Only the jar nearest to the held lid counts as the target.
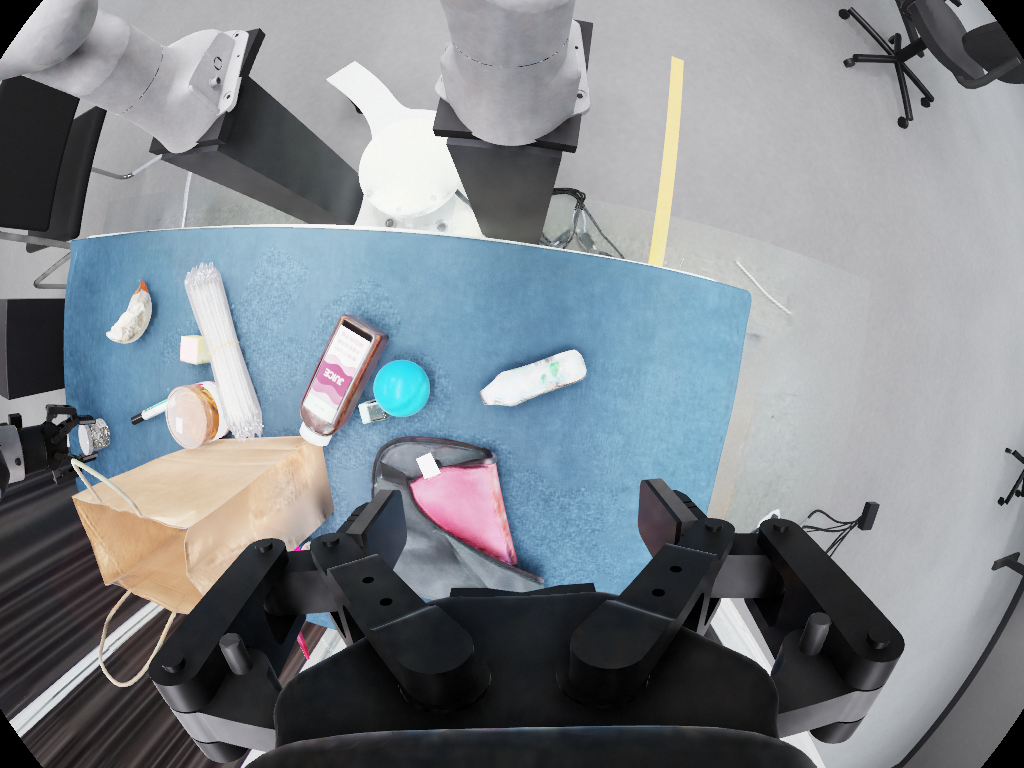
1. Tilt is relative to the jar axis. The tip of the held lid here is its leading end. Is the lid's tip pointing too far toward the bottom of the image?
Yes
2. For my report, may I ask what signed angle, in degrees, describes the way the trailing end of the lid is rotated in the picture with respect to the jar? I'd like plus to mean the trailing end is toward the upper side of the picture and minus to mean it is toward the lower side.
+5°
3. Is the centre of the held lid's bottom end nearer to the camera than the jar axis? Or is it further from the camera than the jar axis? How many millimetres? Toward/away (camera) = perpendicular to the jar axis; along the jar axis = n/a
Can't tell exactly from this view: somewhere between 13.0 mm nearer and 5.0 mm further. I'd look again from closer, or from another side.
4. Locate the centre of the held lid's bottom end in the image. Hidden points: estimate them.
[87, 438]
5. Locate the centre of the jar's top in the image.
[90, 436]
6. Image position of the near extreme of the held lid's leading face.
[91, 436]
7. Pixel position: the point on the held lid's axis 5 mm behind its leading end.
[85, 439]
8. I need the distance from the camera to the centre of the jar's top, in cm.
89.1 cm
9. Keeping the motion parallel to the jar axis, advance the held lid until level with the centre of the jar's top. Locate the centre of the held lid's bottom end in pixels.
[90, 437]
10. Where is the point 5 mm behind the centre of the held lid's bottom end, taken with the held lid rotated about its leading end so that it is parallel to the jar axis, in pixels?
[85, 439]
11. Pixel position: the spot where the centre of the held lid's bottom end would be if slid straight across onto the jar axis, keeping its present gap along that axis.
[86, 438]
